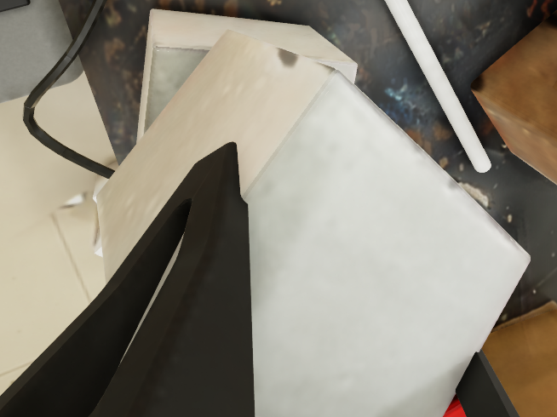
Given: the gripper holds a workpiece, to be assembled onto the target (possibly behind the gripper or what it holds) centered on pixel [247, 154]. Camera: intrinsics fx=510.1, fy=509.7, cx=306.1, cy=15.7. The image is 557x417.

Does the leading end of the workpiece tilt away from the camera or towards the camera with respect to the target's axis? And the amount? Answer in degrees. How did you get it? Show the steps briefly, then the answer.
Leading end at (251, 168)
50 mm back along its center line: (309, 231)
If it were straight, that would be at (285, 261)
The difference has a component of 13.5 px towards the camera
At about 2.99 px/mm, that's 13.5 / 2.99 = 4.5 mm
Its rear end leans asin(4.5 / 50) = 5° that way, so its leading end points away from the camera
Final answer: 5 deg away
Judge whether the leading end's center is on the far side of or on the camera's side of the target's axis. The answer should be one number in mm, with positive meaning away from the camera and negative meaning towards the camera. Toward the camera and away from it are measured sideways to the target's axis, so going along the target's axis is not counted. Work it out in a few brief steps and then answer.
Leading end at (251, 168), target at (247, 154)
Gap along the axis ≈ 16.2 mm
Pushed straight on, it lands at (243, 147)
Its miss has a component of 7.6 px towards the camera
Scale that way ≈ 2.24 px/mm
Offset = 7.6 / 2.24 = 3.4 mm
Final answer: -3.4
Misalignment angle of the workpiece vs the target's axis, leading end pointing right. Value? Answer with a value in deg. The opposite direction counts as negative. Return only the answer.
-10
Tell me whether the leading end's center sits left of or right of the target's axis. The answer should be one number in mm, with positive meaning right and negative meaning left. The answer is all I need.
-0.7
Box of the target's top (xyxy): [129, 46, 360, 251]
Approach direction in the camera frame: [-0.29, -0.23, 0.93]
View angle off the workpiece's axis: 28 deg
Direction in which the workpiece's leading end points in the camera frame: [-0.42, -0.08, 0.90]
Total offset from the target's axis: 3.5 mm
